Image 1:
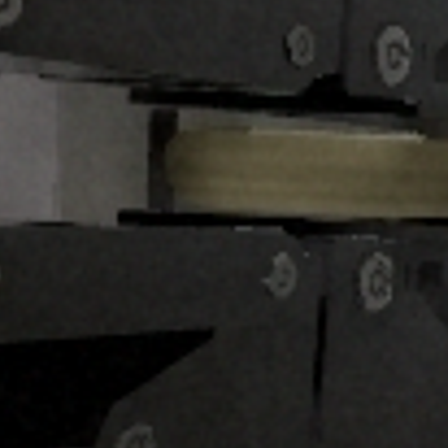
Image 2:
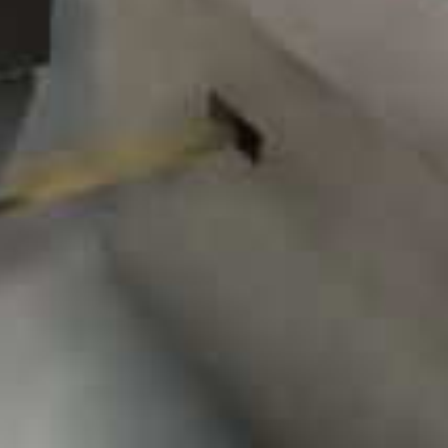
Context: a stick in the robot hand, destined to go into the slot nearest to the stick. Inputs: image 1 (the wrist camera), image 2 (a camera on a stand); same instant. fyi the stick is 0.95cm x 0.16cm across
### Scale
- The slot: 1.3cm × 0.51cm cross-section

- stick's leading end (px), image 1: [169, 165]
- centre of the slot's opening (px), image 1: [162, 165]
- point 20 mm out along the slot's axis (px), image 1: [330, 173]
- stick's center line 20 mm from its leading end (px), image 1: [333, 173]
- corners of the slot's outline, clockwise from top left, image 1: [149, 110], [178, 110], [174, 220], [145, 222]
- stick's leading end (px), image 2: [228, 128]
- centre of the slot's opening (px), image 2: [234, 127]
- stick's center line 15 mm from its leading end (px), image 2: [126, 155]
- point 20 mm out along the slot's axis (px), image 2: [96, 169]
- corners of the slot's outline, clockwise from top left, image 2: [209, 87], [262, 135], [259, 168], [207, 119]
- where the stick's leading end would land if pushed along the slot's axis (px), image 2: [234, 127]
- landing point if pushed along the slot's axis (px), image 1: [161, 164]

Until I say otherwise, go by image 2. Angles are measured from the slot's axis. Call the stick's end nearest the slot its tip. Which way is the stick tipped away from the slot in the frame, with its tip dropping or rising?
dropping

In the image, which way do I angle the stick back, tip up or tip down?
Tip up

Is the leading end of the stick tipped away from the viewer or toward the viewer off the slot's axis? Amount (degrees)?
1 degree away

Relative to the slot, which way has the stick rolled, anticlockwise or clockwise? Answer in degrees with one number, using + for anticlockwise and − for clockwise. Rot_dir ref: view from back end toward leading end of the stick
16

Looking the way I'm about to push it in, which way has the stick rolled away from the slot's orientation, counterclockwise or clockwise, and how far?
Counterclockwise, 16°.
